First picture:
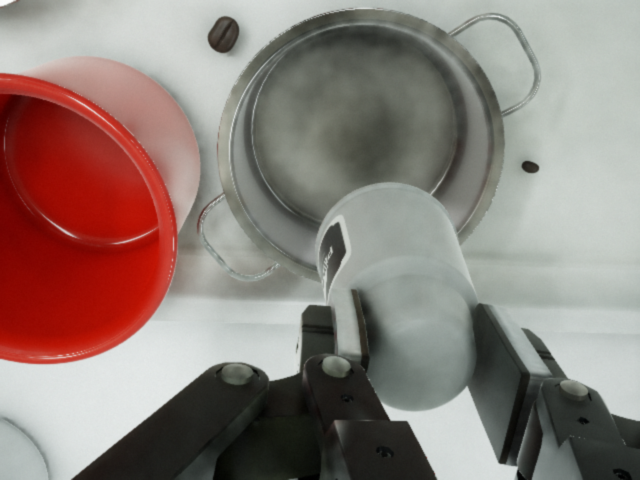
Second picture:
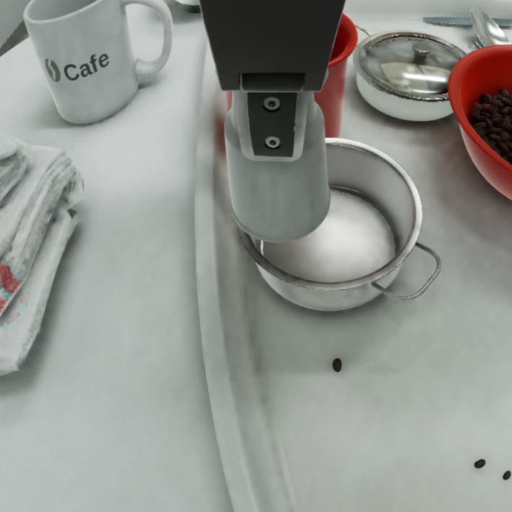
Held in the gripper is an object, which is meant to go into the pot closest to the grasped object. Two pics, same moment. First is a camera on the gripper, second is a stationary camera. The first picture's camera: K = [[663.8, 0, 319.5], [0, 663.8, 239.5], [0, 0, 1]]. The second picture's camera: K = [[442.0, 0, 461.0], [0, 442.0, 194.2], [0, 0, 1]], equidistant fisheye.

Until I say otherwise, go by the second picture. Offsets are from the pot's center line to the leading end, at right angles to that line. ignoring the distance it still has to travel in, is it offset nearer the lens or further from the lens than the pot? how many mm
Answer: nearer the lens, 11.4 mm
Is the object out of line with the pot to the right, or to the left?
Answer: left
